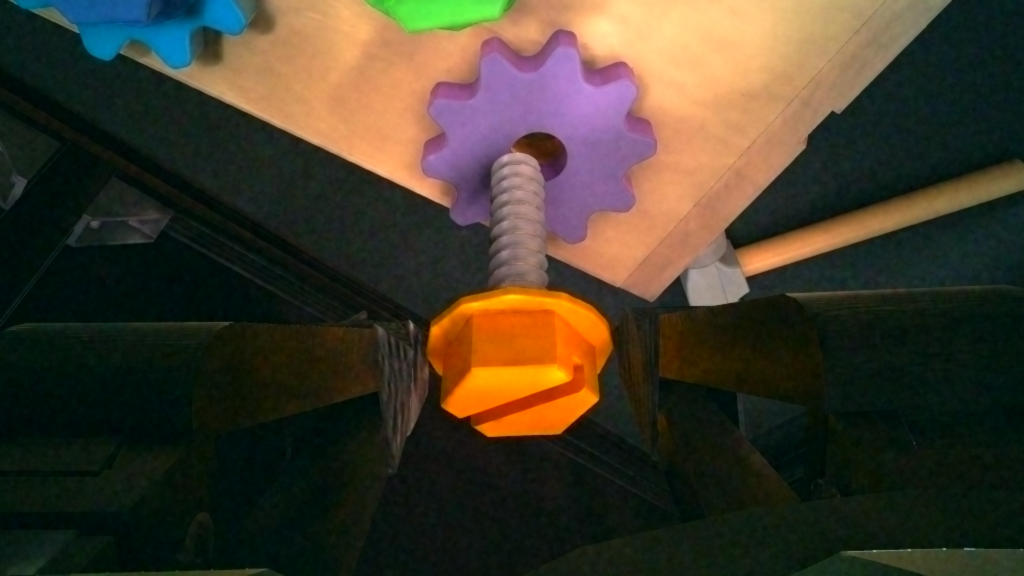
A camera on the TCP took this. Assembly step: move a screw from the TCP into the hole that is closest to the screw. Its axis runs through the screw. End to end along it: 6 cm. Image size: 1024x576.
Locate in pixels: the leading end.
(515, 169)

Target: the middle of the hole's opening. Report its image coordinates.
(538, 158)

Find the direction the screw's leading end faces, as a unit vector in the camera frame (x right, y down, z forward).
[0.00, -0.78, 0.62]

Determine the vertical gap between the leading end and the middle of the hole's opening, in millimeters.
4.3 mm

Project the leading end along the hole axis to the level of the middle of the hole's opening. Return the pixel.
(515, 158)

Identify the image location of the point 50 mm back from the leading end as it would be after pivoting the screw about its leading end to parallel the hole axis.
(518, 326)

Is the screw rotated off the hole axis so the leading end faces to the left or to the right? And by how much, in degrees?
Right, 1°

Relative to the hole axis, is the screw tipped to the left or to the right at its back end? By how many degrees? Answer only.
Left, 1°

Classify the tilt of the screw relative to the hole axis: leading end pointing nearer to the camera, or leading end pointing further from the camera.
Nearer

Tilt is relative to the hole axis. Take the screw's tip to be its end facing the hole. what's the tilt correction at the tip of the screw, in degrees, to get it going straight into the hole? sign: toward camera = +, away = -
-10°

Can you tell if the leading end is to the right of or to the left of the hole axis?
Left

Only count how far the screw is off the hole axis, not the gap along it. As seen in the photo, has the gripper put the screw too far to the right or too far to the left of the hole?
It has put it too far to the left.

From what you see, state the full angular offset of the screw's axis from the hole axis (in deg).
10°
